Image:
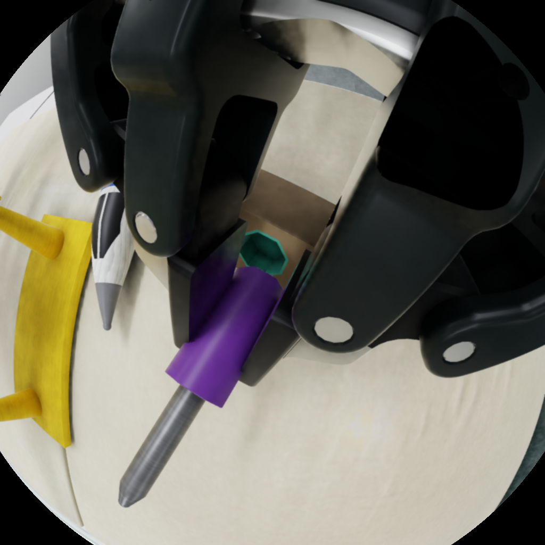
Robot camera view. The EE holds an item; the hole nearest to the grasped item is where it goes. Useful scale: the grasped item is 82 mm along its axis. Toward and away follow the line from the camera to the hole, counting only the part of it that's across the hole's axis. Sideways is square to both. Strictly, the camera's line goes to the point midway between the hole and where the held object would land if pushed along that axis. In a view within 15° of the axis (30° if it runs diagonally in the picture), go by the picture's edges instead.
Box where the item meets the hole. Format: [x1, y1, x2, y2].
[50, 200, 330, 480]
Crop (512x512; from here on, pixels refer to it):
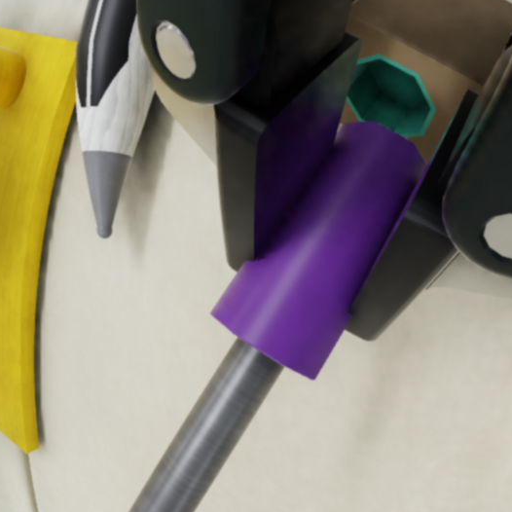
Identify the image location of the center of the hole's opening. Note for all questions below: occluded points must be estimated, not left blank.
[385, 99]
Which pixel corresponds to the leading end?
[385, 155]
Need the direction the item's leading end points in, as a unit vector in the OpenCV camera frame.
[0.44, -0.71, 0.54]
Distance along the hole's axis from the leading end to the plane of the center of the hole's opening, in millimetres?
15 mm
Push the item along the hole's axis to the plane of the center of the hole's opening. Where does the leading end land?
[417, 106]
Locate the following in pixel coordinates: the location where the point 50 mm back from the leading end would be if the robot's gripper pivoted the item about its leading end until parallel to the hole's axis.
[213, 421]
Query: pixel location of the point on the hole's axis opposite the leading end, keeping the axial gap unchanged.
[350, 146]
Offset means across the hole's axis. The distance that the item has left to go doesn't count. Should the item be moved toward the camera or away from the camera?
away from the camera
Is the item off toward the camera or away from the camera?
toward the camera
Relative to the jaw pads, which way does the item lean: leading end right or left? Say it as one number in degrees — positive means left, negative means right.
-1
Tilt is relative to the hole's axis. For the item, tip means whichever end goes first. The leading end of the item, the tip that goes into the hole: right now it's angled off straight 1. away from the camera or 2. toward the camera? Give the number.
2
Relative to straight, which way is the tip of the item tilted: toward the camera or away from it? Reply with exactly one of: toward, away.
toward
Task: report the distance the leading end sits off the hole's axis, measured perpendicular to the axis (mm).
7 mm
